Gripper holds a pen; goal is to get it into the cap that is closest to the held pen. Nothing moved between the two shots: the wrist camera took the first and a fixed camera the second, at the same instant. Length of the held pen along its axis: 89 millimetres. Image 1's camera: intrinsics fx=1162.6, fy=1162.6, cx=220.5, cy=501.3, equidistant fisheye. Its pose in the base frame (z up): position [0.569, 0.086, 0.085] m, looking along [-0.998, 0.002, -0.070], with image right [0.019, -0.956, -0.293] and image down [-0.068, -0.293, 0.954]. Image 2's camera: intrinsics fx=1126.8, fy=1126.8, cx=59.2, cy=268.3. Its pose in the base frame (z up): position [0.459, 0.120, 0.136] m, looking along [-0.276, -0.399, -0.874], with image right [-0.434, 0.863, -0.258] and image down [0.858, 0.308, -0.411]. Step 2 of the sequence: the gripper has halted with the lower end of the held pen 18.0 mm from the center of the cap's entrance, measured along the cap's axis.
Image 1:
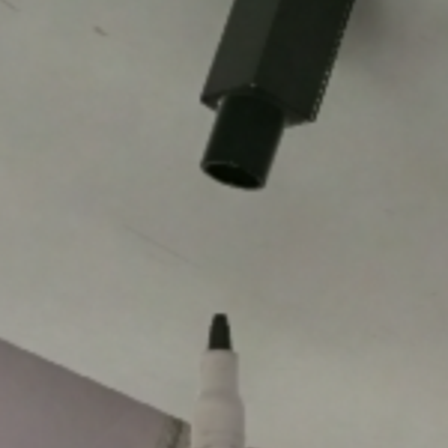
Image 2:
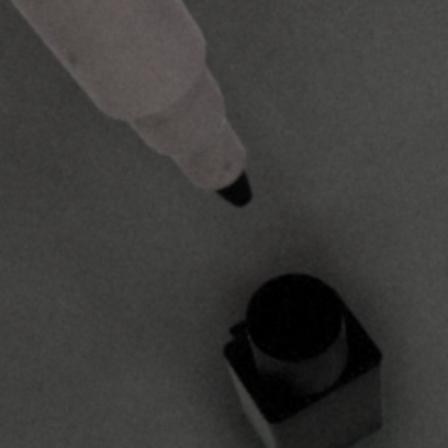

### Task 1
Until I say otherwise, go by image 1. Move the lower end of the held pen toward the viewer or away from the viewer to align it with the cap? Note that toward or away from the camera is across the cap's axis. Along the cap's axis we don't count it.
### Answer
toward
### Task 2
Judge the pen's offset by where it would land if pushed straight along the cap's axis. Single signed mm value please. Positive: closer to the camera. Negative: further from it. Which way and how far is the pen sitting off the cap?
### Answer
-2
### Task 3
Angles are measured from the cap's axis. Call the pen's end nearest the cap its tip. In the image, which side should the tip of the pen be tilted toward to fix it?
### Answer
Right
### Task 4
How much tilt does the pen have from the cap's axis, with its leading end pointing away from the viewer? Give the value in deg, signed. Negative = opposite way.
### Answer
1.6
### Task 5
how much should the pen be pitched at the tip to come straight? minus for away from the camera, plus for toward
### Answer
+1.6°
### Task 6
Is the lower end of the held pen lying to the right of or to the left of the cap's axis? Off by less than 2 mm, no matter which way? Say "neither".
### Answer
right
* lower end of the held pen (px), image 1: (220, 314)
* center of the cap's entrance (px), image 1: (232, 176)
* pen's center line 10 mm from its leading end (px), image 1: (219, 389)
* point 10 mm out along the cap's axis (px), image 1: (210, 244)
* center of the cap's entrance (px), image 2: (293, 316)
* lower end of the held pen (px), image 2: (243, 199)
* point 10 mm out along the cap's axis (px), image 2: (284, 273)
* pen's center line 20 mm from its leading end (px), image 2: (137, 53)
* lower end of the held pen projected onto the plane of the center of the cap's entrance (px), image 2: (264, 285)
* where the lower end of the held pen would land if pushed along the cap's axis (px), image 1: (259, 189)
